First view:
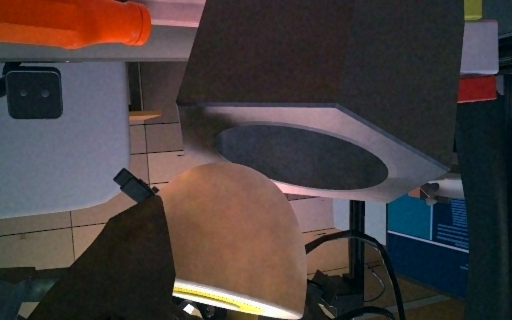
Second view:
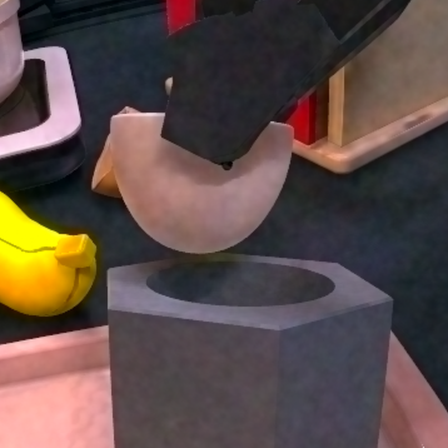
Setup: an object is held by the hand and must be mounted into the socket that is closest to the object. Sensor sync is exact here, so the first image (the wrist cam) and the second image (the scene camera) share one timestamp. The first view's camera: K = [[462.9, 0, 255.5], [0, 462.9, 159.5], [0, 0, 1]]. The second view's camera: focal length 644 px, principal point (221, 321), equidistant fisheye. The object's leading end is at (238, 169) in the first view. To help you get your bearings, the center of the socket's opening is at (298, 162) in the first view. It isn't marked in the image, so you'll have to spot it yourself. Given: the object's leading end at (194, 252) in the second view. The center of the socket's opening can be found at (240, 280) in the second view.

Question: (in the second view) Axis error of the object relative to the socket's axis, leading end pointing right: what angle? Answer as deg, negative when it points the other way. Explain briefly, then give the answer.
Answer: Leading end at (194, 252)
20 mm back along its center line: (200, 161)
If it were straight, that would be at (195, 161)
The difference has a component of 4.7 px right
At about 4.65 px/mm, that's 4.7 / 4.65 = 1.0 mm
Its tail end leans asin(1.0 / 20) = 3° that way, so its leading end points left
=> -3
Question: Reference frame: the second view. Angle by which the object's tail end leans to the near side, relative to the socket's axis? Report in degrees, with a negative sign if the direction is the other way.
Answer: -3
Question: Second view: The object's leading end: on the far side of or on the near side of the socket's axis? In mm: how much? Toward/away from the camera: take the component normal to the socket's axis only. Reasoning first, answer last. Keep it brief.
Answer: The second view: leading end at (194, 252), socket at (240, 280)
The first view: leading end at (238, 169), socket at (298, 162)
Let g be the gap along the axis, d the offset away from the second view's camera, and s the offset to the right in the second view
s ≈ -9.9 mm
In the second view it looks 6.0 mm out along the axis: 0.97 g + 0.23 d + 0.01 s = 6.0
In the first view it looks -13.0 mm across the axis (right is positive): -0.68 d + 0.73 s = -13.0
Solving: g = 4.3 mm, d = 8.5 mm
=> 8.5 mm to the far side
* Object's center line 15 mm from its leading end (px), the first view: (223, 232)
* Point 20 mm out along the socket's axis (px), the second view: (242, 185)
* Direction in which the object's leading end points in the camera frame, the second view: [-0.07, 0.97, 0.25]
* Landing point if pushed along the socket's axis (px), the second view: (194, 271)
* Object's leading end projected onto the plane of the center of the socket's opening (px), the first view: (243, 151)
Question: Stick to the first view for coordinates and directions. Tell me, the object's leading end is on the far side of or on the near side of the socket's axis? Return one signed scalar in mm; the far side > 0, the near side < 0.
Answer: 1.4
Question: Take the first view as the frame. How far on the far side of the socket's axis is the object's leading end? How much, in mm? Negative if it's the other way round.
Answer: 1.4
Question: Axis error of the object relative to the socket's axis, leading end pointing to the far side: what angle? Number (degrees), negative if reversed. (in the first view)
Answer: 4
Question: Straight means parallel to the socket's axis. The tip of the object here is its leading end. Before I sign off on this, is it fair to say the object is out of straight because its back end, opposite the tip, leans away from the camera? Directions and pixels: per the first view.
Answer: No
